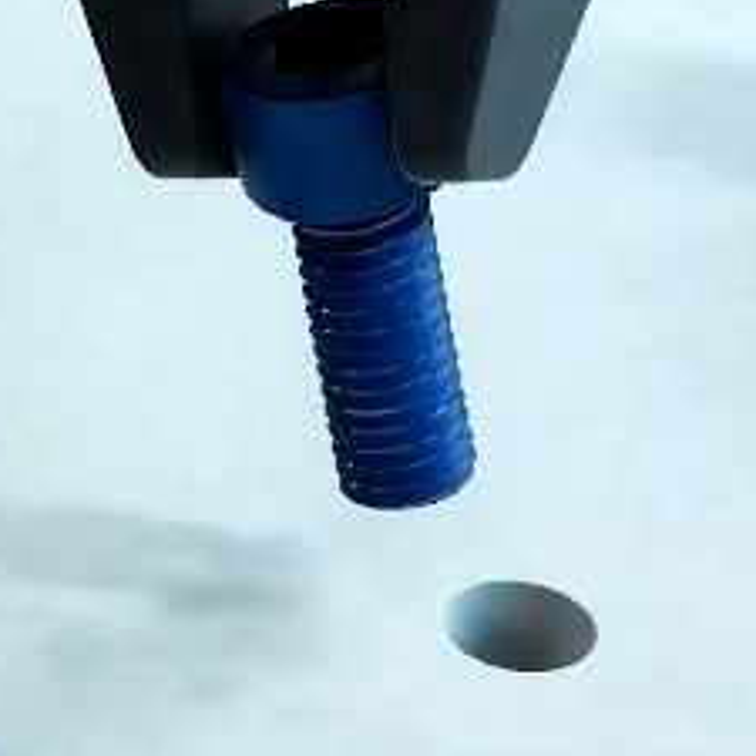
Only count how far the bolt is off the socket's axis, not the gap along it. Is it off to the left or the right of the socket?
left
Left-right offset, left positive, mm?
7.5 mm
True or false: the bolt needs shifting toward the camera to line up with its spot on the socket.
True
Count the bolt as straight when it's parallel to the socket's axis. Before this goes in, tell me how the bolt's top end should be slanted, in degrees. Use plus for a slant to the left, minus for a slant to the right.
-16°
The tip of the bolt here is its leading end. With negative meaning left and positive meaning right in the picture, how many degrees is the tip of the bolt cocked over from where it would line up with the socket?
16°
